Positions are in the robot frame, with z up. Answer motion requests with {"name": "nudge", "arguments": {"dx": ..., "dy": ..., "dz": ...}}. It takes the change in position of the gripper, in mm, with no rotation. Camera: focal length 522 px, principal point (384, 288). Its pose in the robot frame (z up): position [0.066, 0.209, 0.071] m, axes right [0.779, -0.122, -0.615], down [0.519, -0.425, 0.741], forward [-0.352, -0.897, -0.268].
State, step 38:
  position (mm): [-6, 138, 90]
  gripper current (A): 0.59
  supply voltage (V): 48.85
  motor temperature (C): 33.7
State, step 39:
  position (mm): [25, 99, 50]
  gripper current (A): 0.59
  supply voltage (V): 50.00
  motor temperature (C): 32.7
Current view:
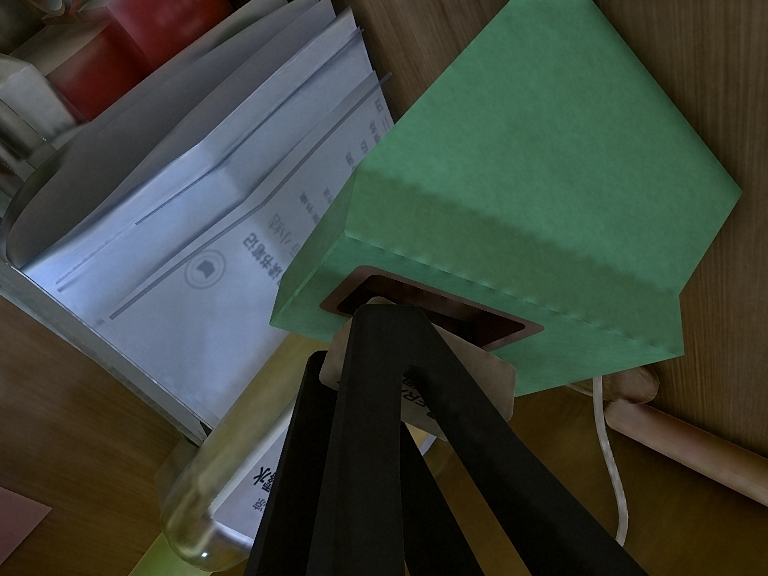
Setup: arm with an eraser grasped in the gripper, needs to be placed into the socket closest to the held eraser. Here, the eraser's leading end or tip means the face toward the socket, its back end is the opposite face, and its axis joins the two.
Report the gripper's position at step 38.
[-6, 138, 90]
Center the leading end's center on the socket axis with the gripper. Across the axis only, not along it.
{"name": "nudge", "arguments": {"dx": 0, "dy": 3, "dz": 0}}
